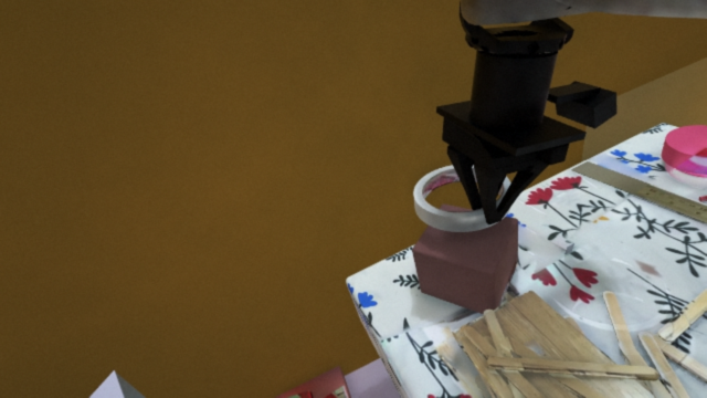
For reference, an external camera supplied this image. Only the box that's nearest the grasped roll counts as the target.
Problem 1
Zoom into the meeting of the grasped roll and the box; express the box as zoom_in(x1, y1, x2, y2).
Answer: zoom_in(370, 130, 560, 320)
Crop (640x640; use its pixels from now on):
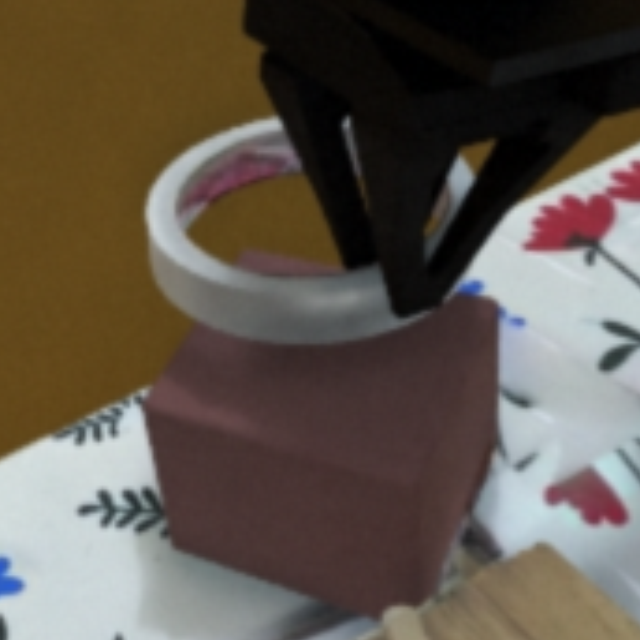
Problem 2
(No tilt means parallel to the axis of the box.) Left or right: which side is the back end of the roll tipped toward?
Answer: Right
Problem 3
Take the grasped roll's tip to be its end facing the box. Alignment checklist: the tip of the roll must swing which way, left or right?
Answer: right
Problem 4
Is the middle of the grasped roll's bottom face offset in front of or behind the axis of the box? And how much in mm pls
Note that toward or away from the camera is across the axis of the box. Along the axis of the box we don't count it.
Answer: Behind, 34.3 mm
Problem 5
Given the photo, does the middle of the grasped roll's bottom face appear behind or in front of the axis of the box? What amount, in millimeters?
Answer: Behind, 34.3 mm
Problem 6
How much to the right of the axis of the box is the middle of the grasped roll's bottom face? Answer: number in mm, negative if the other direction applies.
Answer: -0.1
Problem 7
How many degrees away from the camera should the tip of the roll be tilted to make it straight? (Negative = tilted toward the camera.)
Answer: 3°
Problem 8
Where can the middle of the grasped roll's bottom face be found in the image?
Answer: (307, 243)
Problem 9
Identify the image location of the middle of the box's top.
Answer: (318, 350)
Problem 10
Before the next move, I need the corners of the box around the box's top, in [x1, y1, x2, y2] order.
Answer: [138, 245, 499, 482]
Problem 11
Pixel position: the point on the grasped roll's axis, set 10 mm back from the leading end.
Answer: (307, 217)
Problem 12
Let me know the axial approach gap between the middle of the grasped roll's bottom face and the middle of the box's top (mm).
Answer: 13.2 mm
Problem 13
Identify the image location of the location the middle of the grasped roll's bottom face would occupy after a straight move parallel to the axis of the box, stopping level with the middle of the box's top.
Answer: (311, 275)
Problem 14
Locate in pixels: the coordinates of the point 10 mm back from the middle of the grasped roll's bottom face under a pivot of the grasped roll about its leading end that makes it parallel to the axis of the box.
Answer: (305, 218)
